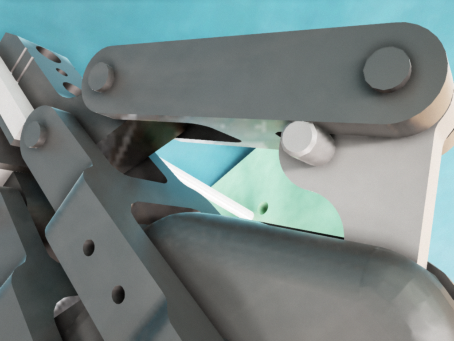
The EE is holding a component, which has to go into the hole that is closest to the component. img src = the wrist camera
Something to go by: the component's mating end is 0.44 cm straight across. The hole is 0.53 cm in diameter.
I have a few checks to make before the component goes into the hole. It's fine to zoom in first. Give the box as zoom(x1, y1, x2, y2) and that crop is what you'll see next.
zoom(190, 170, 290, 270)
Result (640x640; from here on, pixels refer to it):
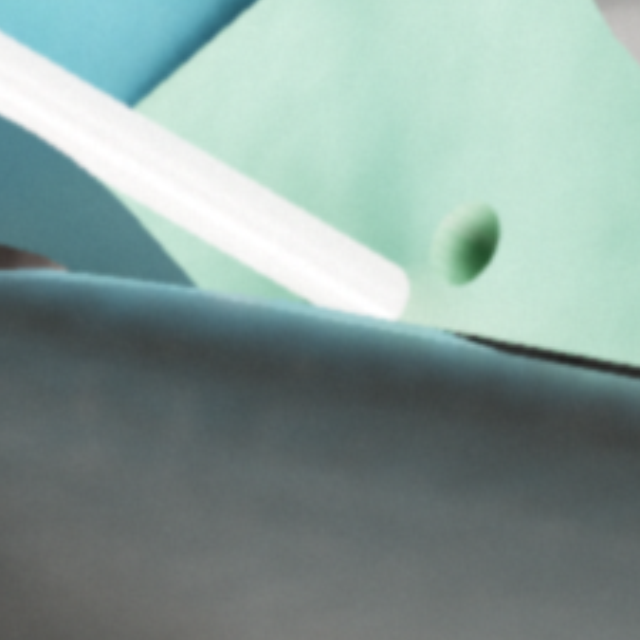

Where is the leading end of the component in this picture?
[388, 304]

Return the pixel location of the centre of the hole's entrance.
[464, 243]

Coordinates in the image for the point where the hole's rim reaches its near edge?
[493, 257]

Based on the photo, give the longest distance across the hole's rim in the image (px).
91 px

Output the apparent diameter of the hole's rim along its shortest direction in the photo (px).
62 px

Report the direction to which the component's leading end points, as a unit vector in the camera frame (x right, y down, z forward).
[0.74, 0.47, 0.48]

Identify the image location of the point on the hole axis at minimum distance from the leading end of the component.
[461, 241]

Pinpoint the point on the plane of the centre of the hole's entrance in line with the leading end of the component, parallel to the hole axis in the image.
[391, 305]

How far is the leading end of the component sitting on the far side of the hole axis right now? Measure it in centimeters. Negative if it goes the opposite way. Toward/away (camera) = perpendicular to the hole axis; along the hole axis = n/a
0.31

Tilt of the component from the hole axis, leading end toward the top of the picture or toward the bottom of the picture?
down

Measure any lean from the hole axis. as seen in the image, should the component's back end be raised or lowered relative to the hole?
it should be lowered.

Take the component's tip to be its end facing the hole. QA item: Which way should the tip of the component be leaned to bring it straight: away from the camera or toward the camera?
The tip should be leaned 7° away from the camera.
